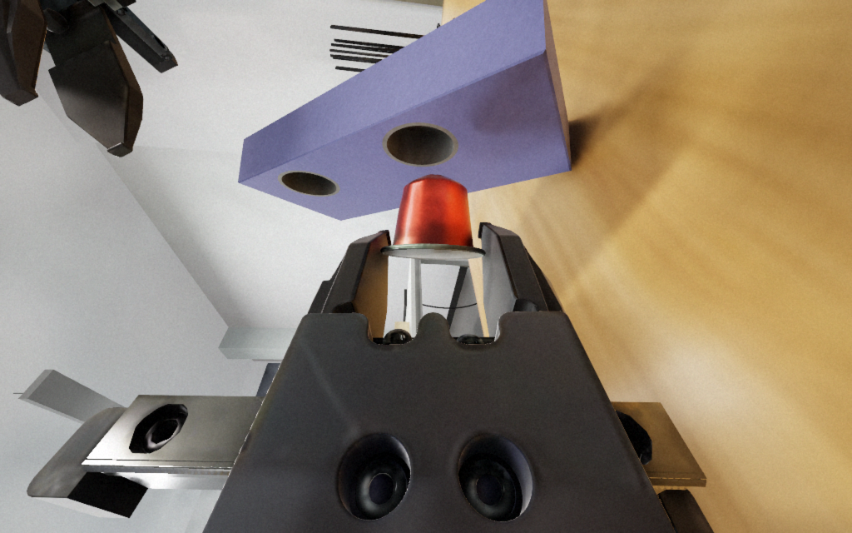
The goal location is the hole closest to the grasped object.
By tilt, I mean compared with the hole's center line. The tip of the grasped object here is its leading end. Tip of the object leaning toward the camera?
Yes
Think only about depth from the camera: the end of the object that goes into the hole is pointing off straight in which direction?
Toward the camera
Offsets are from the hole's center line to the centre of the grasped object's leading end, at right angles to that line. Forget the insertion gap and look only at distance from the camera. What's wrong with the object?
Too close to the camera.
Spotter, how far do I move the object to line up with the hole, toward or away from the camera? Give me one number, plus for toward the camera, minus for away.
-11.0 mm
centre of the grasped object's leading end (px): (434, 180)
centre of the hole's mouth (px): (420, 147)
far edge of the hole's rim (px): (420, 164)
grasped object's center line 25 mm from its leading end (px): (432, 248)
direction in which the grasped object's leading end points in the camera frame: [0.03, -1.00, 0.06]
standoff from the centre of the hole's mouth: 19.6 mm
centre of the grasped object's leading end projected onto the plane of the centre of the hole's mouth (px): (435, 130)
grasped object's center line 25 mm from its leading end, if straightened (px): (433, 247)
